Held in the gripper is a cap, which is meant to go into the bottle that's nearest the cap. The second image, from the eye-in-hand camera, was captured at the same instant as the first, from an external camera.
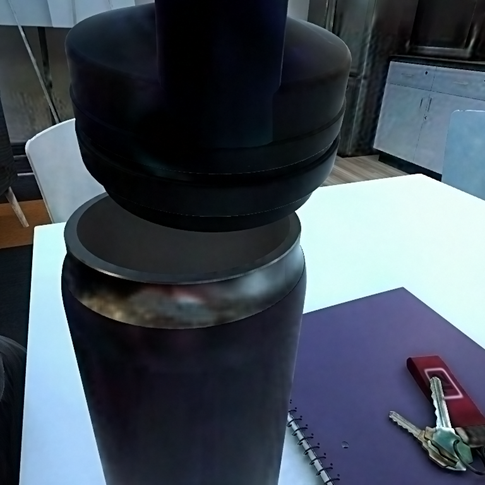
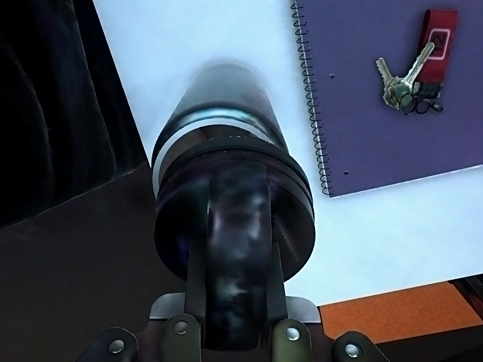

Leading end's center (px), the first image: (210, 162)
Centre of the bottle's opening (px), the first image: (186, 216)
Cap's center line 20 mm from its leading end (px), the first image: (211, 103)
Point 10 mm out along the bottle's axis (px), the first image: (185, 189)
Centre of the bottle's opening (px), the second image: (220, 184)
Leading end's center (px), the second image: (235, 192)
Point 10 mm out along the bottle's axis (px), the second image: (219, 191)
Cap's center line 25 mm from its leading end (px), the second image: (234, 224)
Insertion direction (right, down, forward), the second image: [-0.02, -0.39, 0.92]
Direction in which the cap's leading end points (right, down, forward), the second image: [-0.01, -0.59, 0.81]
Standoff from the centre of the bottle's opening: 17.7 mm
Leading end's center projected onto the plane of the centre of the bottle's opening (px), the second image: (235, 179)
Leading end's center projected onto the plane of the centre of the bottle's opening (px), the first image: (211, 212)
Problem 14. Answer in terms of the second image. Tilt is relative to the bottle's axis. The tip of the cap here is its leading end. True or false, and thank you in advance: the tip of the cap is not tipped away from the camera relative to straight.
True
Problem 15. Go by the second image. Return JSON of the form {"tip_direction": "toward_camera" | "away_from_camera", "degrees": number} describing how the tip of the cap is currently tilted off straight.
{"tip_direction": "toward_camera", "degrees": 13}
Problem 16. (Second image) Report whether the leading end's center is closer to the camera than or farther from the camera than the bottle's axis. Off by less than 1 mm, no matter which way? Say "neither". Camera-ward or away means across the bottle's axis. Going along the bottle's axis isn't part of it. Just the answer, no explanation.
Closer
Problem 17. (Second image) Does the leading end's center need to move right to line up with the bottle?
No
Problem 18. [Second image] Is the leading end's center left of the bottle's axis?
No
